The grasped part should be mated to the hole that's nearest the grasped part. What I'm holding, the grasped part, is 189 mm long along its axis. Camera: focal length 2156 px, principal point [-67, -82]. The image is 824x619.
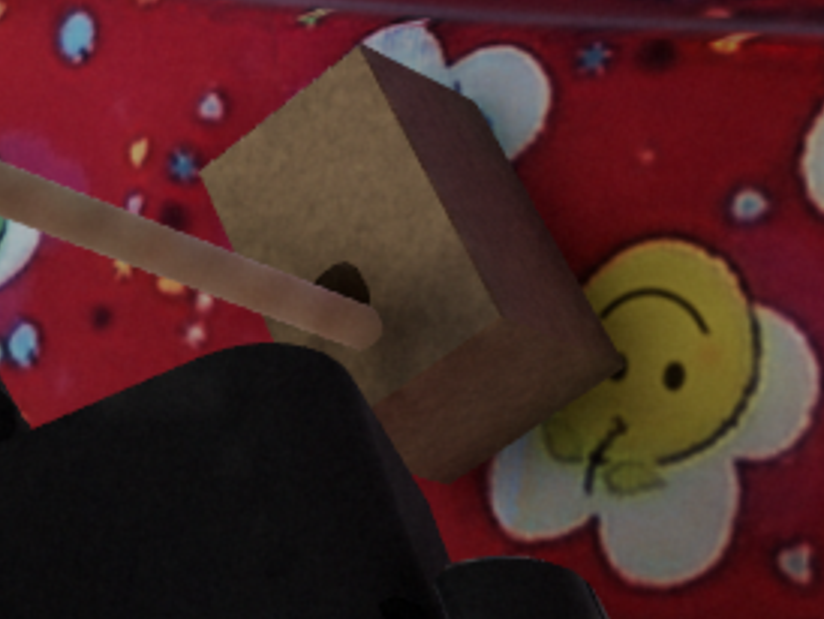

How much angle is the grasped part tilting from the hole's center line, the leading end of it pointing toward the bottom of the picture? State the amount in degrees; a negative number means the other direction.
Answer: 1
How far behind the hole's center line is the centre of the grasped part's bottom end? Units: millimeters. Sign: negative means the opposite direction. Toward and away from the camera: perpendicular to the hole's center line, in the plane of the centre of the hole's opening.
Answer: -6.7
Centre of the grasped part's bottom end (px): [366, 329]
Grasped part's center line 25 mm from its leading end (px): [240, 280]
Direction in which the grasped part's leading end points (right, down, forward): [0.68, 0.34, 0.65]
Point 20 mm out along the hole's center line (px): [238, 260]
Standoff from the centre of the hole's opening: 2.1 mm
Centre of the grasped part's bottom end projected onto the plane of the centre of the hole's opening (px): [376, 332]
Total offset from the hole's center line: 7.0 mm
